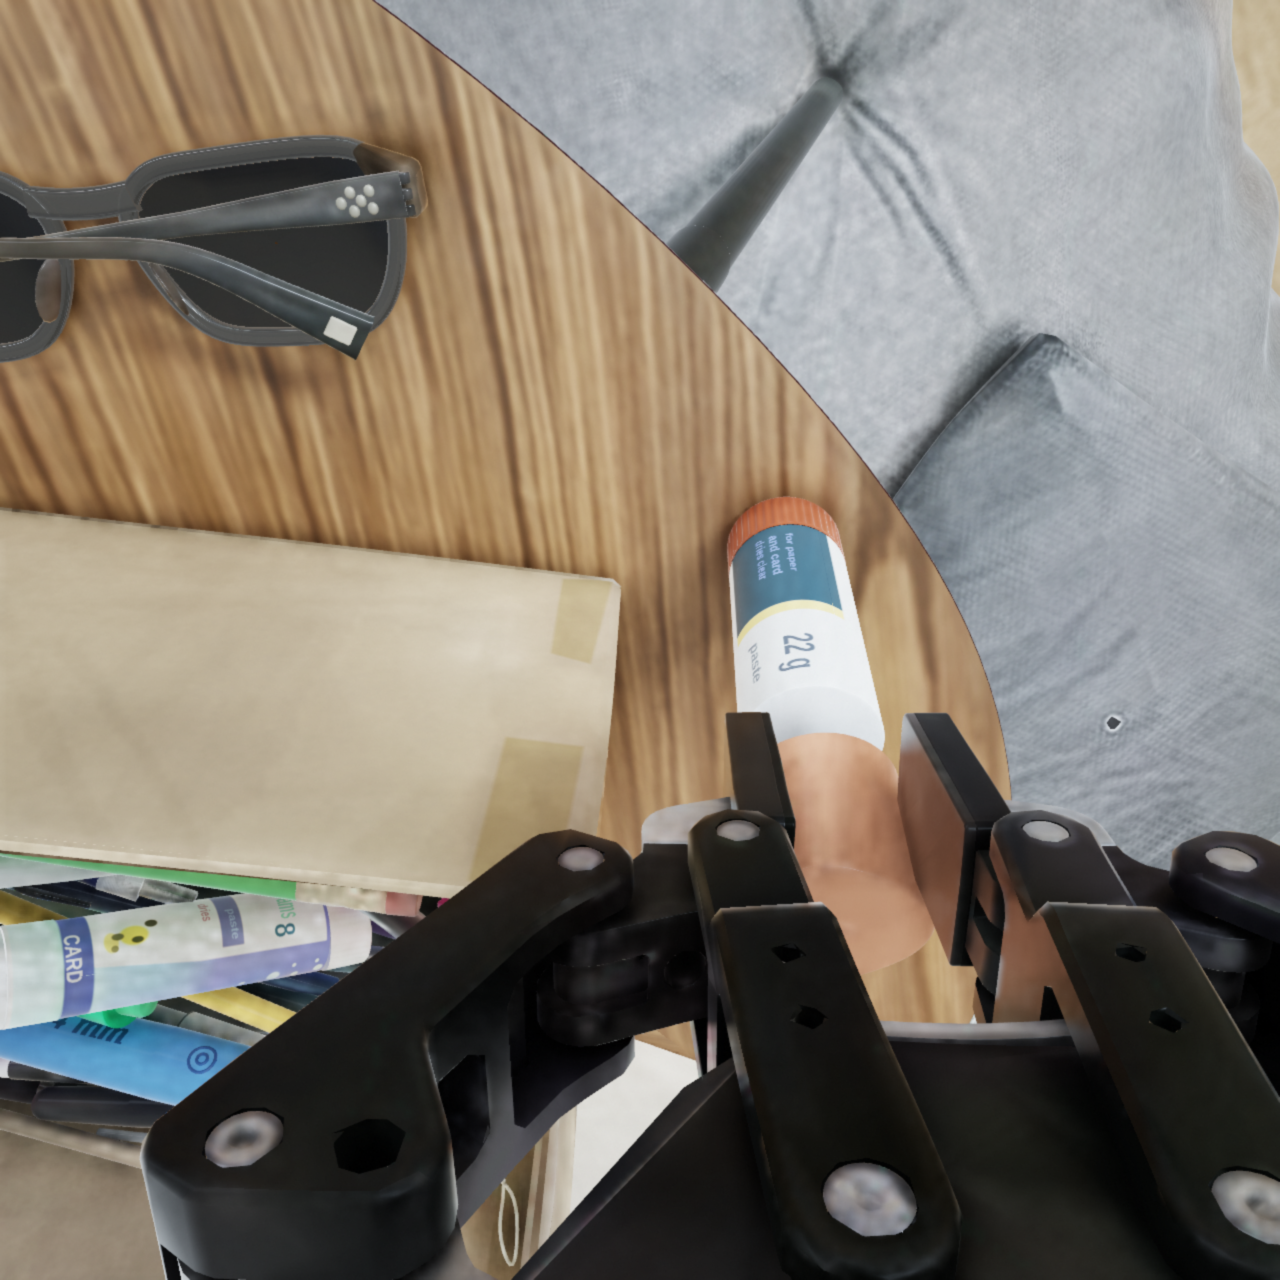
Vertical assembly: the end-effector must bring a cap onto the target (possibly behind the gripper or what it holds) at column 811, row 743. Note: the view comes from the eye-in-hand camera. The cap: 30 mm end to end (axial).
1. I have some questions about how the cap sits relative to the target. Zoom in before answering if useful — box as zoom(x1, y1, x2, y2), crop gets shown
zoom(660, 560, 1050, 950)
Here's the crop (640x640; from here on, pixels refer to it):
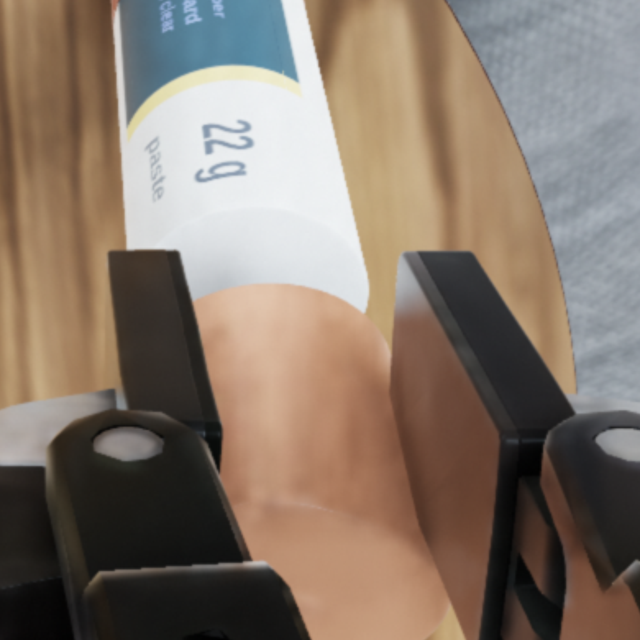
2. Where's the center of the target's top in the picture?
(248, 300)
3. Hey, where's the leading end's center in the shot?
(260, 381)
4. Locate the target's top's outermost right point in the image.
(369, 285)
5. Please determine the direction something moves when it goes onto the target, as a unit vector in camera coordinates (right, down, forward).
[0.04, -0.58, 0.82]
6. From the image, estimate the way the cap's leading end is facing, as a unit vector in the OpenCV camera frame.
[0.02, -0.57, 0.82]
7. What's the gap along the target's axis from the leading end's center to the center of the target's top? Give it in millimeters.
15 mm
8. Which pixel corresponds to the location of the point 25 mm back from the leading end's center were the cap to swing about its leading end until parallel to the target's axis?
(286, 565)
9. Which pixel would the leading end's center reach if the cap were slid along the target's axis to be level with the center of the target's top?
(246, 287)
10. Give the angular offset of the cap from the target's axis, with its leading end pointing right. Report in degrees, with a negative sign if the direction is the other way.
-1.2
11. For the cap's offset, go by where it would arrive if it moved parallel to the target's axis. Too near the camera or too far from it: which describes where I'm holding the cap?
Too near the camera.
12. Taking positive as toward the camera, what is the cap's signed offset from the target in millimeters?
+2 mm
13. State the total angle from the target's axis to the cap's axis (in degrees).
1.2 deg
